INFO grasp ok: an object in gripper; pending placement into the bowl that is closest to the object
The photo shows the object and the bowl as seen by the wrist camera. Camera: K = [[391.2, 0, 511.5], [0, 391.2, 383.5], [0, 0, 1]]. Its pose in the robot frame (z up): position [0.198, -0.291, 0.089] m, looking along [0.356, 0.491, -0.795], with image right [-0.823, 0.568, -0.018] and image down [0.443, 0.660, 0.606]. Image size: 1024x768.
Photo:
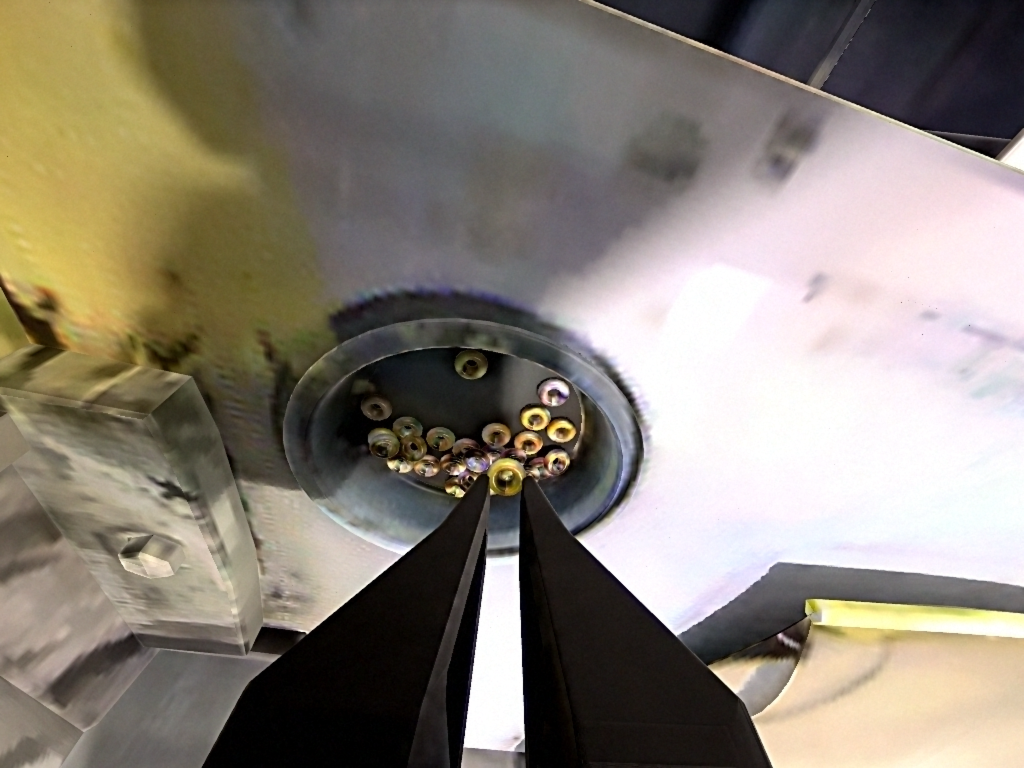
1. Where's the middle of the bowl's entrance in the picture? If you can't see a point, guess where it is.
(465,478)
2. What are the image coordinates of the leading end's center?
(506,474)
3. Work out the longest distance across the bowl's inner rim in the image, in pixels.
317
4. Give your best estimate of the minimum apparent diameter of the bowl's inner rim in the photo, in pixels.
208
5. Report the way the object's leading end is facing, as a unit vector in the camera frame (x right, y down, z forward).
[0.01, -0.24, 0.97]
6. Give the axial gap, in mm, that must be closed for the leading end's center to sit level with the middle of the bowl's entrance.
11.7 mm
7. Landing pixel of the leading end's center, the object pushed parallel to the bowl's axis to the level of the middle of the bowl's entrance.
(507,444)
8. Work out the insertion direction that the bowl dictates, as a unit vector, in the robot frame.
[0.00, 0.00, -1.00]
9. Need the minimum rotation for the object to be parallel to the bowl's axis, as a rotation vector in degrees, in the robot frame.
[-19, 14, 0]
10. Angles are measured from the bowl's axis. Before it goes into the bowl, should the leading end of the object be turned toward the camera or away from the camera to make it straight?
toward
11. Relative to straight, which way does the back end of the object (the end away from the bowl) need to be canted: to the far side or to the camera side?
Far side
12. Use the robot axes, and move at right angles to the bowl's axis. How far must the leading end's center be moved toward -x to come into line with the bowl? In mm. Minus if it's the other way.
-21.0
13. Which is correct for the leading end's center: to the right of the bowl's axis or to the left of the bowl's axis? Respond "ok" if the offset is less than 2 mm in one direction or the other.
Right
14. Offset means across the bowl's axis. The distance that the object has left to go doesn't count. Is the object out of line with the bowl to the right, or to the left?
right
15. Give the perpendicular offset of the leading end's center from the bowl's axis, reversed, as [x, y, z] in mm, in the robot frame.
[21.0, 5.4, 0.0]
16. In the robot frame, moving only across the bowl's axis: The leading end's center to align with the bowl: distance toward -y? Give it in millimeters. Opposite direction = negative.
-5.4
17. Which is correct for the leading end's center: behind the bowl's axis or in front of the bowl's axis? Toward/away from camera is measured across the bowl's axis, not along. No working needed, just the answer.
In front
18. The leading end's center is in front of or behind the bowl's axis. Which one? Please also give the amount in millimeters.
17.8 mm in front
